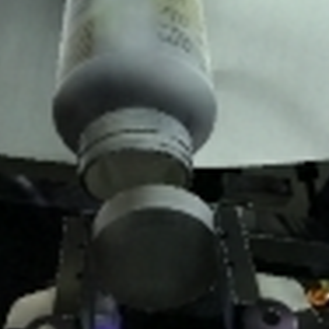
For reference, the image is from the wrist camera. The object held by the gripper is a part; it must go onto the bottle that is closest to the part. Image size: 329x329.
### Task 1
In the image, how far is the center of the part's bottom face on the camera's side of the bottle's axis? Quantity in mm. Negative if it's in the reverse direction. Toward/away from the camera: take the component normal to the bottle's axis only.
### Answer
-12.5
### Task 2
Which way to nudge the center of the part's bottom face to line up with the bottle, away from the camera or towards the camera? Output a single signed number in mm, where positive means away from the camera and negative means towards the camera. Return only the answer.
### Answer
-12.5
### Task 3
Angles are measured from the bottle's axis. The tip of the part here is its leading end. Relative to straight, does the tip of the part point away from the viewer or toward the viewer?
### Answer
away
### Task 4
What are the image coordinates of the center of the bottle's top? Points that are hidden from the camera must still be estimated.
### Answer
(135, 181)
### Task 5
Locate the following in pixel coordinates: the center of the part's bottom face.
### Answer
(154, 237)
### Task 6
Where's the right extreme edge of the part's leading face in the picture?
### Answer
(218, 235)
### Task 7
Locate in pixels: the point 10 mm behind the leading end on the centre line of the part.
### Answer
(155, 259)
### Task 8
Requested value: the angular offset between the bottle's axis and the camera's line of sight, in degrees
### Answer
55 degrees
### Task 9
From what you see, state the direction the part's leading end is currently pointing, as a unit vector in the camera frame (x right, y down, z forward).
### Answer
[-0.03, -0.45, 0.89]
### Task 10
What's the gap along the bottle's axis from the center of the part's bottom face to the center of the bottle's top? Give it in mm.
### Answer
12.8 mm
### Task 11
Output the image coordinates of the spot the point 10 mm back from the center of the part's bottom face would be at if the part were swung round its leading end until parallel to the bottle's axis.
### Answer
(155, 267)
